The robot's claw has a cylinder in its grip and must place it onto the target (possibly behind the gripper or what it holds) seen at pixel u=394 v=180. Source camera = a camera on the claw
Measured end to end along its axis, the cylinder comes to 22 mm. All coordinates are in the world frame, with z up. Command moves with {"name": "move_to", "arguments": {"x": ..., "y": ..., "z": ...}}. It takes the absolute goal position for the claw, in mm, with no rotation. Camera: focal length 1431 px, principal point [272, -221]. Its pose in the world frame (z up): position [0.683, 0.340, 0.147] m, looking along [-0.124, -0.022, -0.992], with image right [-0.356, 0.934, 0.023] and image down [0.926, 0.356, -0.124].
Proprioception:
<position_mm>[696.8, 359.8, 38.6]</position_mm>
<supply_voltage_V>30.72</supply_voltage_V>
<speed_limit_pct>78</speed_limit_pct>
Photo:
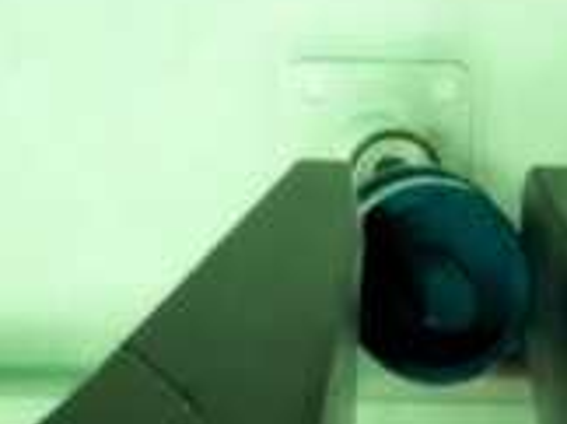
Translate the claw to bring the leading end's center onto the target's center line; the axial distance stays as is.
{"name": "move_to", "arguments": {"x": 692.6, "y": 356.9, "z": 38.6}}

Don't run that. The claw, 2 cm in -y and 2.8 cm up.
{"name": "move_to", "arguments": {"x": 696.8, "y": 339.8, "z": 66.6}}
